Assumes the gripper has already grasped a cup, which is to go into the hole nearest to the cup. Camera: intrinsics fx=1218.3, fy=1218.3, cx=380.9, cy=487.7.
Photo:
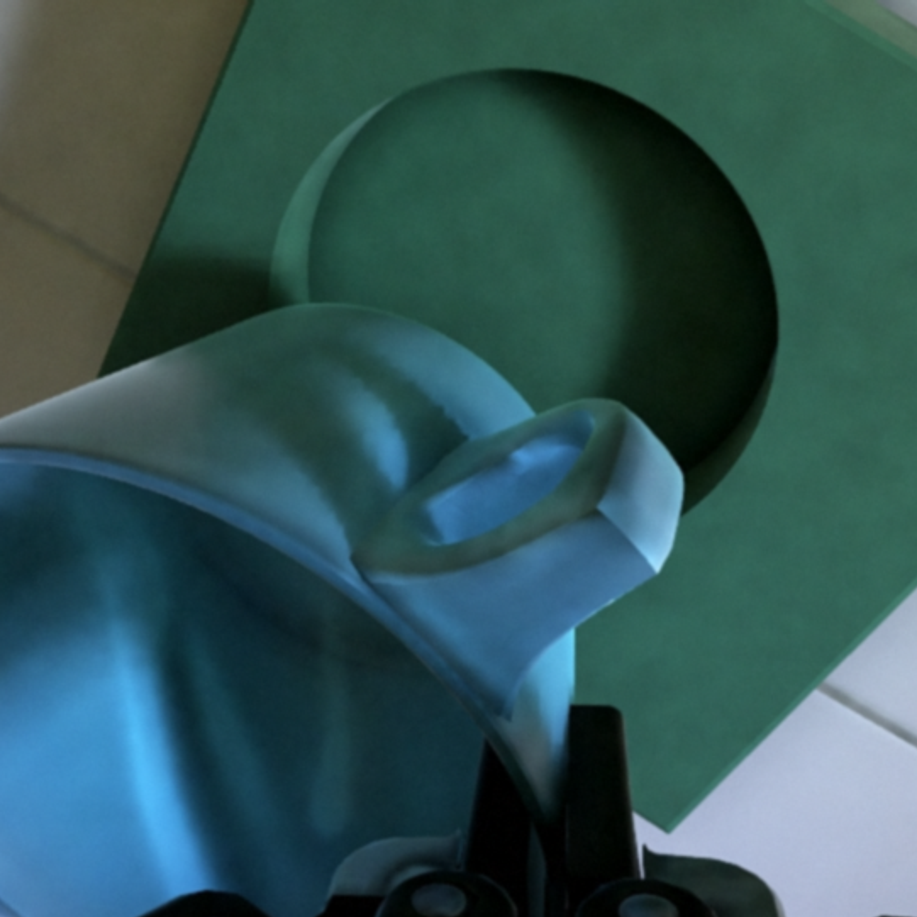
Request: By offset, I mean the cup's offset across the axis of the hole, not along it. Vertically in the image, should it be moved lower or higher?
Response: Higher
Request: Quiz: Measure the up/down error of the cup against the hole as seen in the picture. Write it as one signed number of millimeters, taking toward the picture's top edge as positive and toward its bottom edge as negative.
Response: -24 mm
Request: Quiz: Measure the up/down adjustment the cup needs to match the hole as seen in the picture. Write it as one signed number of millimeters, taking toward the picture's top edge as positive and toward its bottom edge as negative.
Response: +24 mm
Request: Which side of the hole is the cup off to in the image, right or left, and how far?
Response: Left, 18 mm
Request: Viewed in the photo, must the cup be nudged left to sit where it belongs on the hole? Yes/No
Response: No
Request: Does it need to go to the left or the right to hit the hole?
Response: right
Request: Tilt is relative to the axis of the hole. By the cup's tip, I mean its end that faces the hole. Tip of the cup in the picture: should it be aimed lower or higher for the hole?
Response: lower
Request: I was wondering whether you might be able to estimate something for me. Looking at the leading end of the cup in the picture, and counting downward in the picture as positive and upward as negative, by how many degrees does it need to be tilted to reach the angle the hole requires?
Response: +8°
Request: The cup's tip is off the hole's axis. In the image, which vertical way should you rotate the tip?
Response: Down
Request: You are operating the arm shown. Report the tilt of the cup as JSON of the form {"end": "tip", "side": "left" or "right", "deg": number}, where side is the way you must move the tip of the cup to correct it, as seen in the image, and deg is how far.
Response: {"end": "tip", "side": "left", "deg": 4}
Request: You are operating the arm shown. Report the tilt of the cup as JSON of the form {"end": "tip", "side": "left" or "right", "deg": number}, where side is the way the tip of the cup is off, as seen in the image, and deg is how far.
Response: {"end": "tip", "side": "right", "deg": 4}
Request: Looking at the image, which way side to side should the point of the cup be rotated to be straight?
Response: Left
